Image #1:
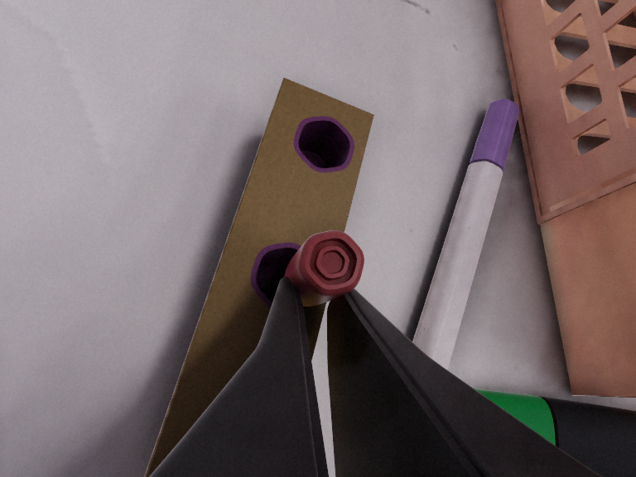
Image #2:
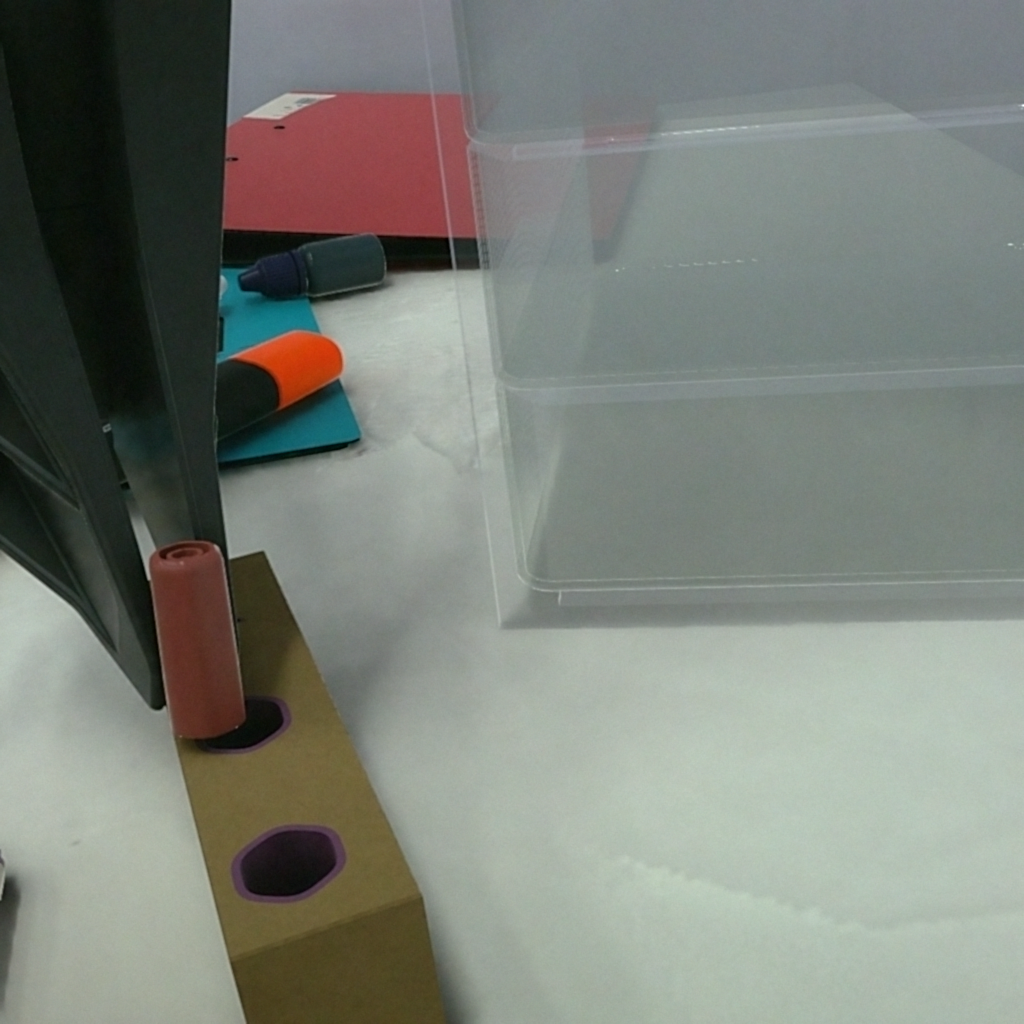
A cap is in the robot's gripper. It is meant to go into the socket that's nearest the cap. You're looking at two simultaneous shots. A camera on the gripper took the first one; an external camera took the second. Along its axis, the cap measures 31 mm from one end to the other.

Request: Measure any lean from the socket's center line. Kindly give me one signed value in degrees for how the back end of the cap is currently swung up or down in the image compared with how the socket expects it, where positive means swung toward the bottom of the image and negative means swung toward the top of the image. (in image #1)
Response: +6°
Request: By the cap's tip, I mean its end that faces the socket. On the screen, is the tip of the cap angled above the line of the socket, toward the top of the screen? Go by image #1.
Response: Yes
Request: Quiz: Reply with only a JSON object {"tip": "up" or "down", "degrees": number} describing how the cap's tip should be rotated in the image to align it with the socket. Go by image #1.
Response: {"tip": "down", "degrees": 6}
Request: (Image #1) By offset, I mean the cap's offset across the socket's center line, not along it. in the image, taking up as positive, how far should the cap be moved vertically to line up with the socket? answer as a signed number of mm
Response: +1 mm
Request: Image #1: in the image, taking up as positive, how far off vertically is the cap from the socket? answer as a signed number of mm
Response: -1 mm
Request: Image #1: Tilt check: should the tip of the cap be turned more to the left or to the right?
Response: left
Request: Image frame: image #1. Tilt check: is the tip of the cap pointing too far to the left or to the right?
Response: right
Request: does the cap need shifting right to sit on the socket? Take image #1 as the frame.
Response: no
